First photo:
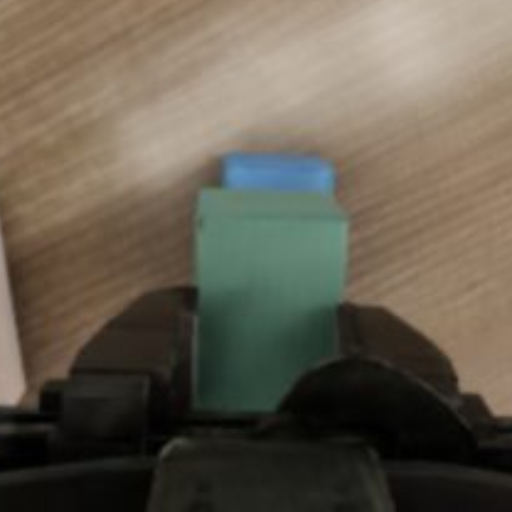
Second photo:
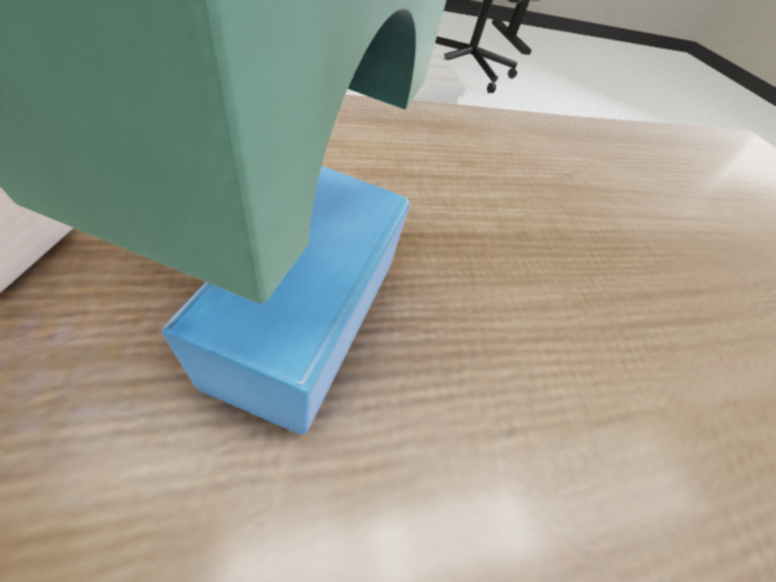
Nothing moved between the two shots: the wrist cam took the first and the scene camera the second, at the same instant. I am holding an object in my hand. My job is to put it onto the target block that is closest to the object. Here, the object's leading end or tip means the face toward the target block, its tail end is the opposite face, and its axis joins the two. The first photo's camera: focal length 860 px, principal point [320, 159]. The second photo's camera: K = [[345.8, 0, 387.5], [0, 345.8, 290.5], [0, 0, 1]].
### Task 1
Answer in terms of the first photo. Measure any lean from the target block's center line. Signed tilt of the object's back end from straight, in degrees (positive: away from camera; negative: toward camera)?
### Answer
+2°
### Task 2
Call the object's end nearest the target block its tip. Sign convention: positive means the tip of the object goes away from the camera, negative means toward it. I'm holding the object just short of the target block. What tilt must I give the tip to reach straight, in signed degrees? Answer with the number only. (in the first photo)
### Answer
2
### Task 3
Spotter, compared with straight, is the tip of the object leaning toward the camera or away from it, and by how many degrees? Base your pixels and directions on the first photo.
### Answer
Toward the camera, 2°
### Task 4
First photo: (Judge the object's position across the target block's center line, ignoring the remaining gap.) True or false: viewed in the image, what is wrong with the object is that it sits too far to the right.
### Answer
False
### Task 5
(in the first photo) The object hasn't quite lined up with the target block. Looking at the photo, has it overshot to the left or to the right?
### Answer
It has overshot to the left.
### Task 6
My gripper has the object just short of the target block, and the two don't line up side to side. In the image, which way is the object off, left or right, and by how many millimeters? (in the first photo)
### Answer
Left, 4.3 mm
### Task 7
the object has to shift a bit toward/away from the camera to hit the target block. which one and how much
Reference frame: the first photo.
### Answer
toward, 1.5 mm
